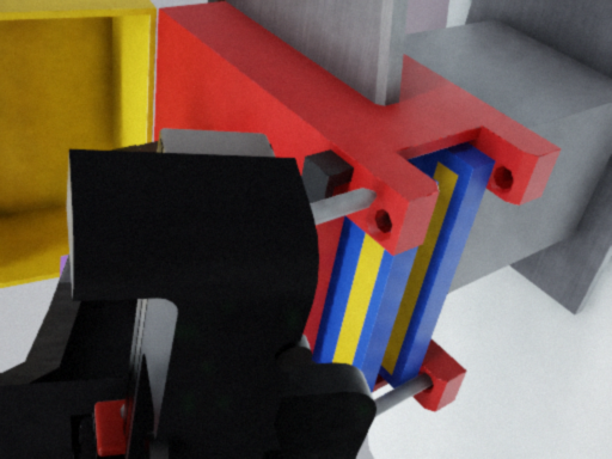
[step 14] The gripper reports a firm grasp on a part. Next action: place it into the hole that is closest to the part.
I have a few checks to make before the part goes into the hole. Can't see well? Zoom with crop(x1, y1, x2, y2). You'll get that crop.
crop(250, 100, 410, 260)
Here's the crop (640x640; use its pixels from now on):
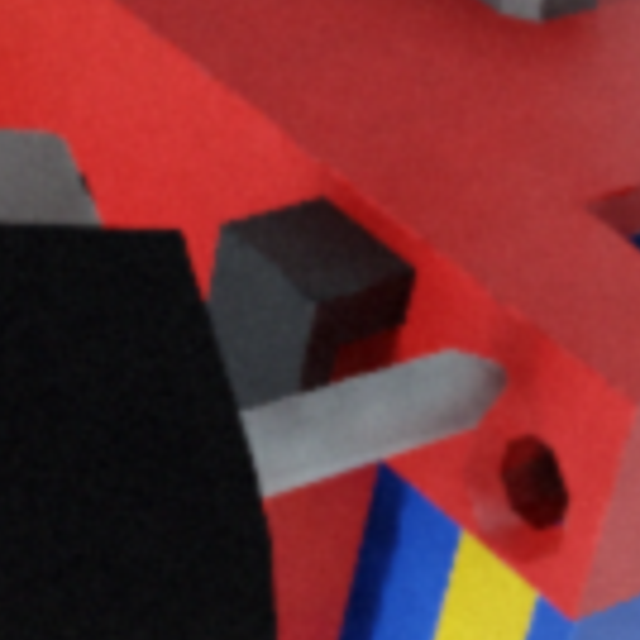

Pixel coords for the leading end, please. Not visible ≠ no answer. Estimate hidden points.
(499,376)

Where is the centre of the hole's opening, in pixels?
(515,489)

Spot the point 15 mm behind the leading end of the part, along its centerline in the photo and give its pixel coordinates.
(355,422)

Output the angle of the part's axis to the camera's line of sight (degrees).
46 degrees

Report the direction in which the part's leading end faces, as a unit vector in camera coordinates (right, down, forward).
[0.75, -0.25, 0.62]

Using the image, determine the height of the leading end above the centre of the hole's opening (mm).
1.4 mm

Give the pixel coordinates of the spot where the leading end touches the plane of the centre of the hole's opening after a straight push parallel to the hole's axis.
(512,371)

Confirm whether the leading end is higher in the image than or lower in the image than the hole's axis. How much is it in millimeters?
Higher, 8.5 mm

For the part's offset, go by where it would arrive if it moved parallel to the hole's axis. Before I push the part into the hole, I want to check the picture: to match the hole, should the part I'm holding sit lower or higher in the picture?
lower

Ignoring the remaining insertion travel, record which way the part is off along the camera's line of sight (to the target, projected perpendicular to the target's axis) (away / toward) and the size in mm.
Toward, 4.2 mm

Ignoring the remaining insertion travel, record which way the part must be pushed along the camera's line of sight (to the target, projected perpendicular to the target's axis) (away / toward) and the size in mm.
Away, 4.2 mm

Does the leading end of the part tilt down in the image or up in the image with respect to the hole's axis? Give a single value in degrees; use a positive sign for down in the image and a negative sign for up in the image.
0

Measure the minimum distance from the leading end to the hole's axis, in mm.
9.5 mm
